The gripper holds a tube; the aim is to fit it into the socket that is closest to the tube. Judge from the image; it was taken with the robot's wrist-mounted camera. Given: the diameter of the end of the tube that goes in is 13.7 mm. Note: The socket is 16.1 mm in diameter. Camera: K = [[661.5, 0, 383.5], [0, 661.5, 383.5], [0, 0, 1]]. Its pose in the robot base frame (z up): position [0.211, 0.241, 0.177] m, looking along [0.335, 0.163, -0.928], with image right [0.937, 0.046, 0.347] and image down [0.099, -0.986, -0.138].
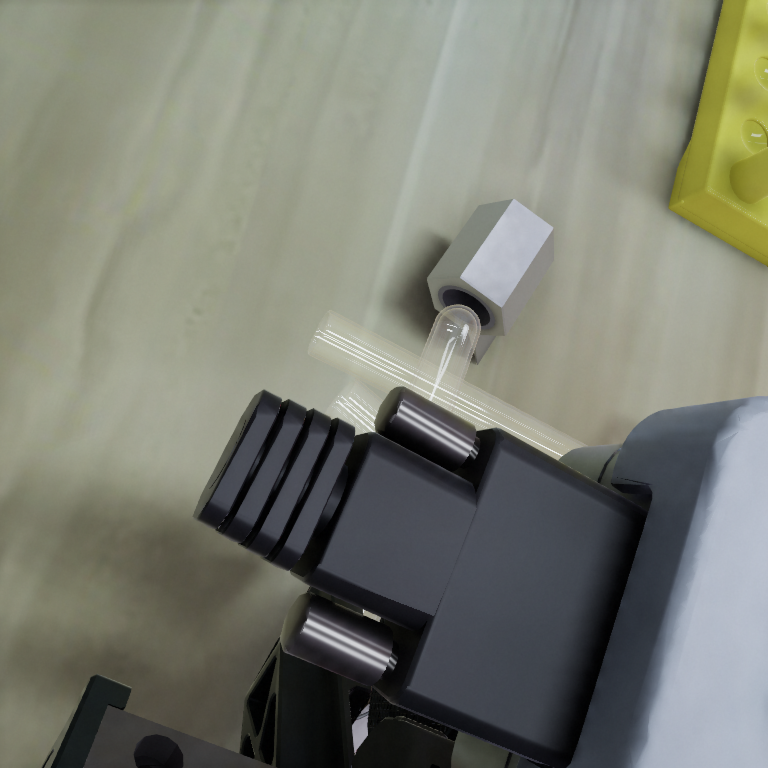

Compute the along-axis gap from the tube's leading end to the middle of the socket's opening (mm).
1.1
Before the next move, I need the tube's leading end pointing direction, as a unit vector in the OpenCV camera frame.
[0.35, -0.86, 0.38]
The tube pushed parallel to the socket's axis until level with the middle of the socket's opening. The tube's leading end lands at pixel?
[466, 306]
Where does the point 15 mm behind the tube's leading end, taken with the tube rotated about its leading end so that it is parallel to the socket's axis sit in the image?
[438, 347]
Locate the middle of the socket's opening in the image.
[465, 307]
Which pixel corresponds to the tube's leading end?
[464, 308]
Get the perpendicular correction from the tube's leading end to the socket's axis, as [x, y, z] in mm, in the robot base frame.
[0.4, -0.3, -0.9]
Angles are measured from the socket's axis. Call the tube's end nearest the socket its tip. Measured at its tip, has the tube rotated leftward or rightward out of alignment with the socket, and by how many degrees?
Leftward, 12°
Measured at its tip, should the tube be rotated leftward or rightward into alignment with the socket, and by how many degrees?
Rightward, 12°
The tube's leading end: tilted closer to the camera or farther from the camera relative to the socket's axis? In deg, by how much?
4° farther
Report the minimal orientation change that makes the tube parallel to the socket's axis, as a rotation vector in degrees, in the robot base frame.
[5, -3, -10]
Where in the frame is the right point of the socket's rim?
[488, 323]
